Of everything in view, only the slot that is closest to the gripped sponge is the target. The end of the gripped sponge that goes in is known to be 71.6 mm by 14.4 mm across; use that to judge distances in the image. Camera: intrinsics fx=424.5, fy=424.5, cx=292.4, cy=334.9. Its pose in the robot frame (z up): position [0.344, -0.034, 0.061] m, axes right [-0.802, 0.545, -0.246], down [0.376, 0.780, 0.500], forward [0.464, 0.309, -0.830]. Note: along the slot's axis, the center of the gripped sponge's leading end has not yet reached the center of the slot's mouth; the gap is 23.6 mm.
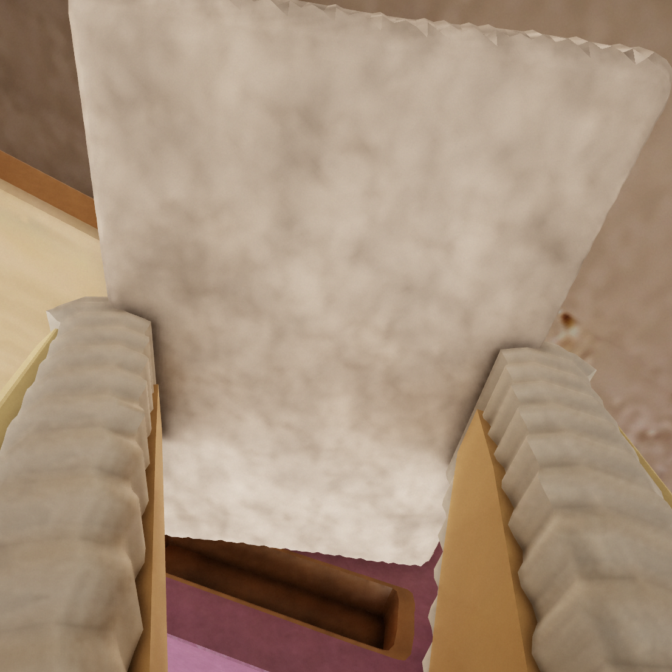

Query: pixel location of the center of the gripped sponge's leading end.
(286, 528)

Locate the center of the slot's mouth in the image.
(268, 576)

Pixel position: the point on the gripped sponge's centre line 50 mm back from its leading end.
(312, 374)

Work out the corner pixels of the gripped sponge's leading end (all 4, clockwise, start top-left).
(160, 491), (414, 520), (424, 569), (143, 537)

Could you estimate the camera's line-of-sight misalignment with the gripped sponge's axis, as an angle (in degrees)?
33°

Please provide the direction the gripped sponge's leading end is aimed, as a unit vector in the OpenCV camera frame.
[-0.11, 0.84, 0.54]

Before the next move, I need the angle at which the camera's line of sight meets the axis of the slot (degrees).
28°

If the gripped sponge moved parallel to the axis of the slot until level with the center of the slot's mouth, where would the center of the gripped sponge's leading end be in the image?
(277, 577)

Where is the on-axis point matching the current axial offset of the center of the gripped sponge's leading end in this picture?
(276, 527)

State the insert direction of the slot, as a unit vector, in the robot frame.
[0.66, 0.75, 0.00]

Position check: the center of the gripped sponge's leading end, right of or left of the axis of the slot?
right

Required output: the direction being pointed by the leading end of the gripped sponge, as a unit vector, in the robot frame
[0.65, 0.76, 0.00]

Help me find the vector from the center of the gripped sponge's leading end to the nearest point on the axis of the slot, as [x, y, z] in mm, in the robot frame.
[1.8, -1.6, 0.6]

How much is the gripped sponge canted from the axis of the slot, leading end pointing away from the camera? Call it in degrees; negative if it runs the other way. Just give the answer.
0

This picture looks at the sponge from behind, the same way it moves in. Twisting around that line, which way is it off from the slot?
Counterclockwise.

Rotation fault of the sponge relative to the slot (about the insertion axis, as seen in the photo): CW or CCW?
CCW

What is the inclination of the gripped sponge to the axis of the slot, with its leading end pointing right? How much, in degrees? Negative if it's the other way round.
1
